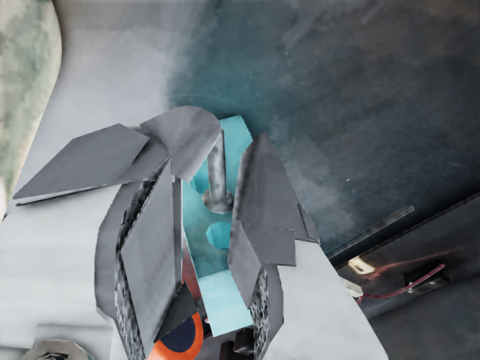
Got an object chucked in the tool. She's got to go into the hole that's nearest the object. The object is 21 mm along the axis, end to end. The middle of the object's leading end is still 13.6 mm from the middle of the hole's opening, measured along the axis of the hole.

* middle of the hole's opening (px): [223, 235]
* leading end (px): [218, 203]
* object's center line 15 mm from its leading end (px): [215, 152]
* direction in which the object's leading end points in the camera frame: [0.01, 0.75, 0.66]
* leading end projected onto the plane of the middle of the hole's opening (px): [224, 235]
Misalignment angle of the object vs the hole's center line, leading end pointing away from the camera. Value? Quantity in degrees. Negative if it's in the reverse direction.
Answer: -8
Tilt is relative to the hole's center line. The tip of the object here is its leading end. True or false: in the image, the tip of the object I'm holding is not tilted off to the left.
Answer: False
